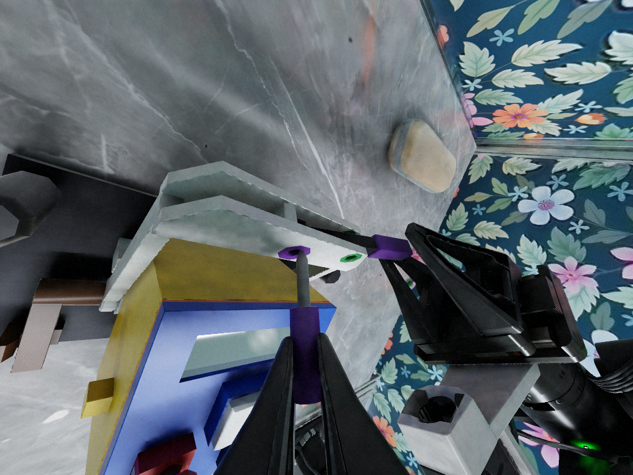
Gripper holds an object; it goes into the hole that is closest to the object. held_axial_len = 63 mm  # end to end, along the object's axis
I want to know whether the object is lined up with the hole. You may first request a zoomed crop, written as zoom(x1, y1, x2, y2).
zoom(250, 230, 350, 330)
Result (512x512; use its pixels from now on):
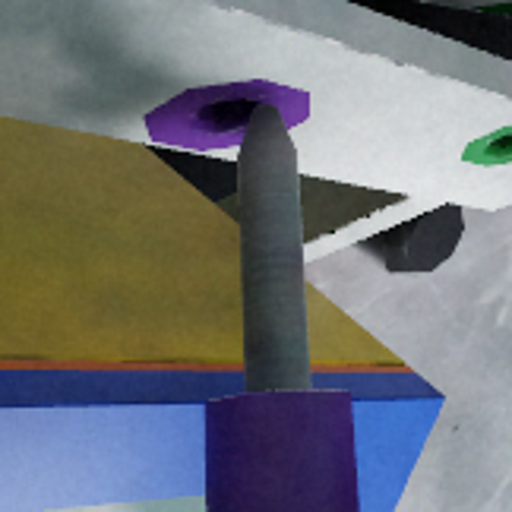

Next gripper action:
Swing the object's rear end 5.6 degrees right and 2.5 degrees closer to the camera, pivoting on its leading end. Shift the object 3.8 mm left and 3.9 mm farther from the camera. Then guide it straight in.

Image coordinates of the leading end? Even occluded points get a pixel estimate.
(265, 107)

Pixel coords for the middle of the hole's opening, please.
(229, 117)

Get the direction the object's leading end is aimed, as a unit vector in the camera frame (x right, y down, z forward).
[-0.07, -0.91, 0.41]

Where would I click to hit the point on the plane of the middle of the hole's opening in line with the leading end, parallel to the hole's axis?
(263, 96)

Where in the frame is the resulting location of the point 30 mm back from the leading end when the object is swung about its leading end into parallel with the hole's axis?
(311, 413)
